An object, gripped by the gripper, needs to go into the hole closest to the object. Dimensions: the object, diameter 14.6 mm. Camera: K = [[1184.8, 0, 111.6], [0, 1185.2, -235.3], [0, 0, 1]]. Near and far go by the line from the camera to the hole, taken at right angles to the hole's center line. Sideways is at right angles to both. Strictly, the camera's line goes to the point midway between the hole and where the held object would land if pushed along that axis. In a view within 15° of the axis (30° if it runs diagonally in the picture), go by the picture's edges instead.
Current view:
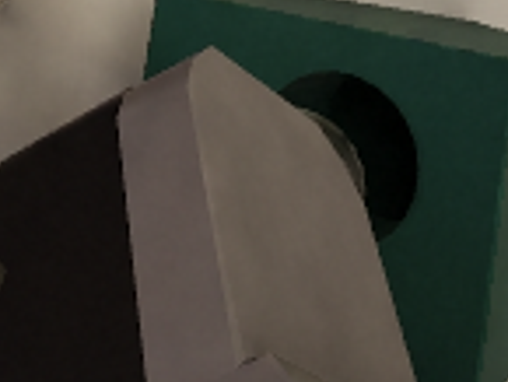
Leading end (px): (296,180)
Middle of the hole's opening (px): (333,160)
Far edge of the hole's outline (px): (257,184)
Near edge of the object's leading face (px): (363,158)
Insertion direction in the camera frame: [0.49, 0.18, 0.85]
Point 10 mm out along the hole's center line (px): (297,171)
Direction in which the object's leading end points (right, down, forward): [0.44, 0.11, 0.89]
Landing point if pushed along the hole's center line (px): (300,179)
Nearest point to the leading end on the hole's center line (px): (329,161)

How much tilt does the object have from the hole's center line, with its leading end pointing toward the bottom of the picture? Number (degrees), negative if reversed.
-5.3

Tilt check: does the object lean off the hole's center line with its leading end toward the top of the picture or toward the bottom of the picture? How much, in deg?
Up, 5.3°

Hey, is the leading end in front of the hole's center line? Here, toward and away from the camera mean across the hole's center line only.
No

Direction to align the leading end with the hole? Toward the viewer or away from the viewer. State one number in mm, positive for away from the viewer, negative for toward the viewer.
-4
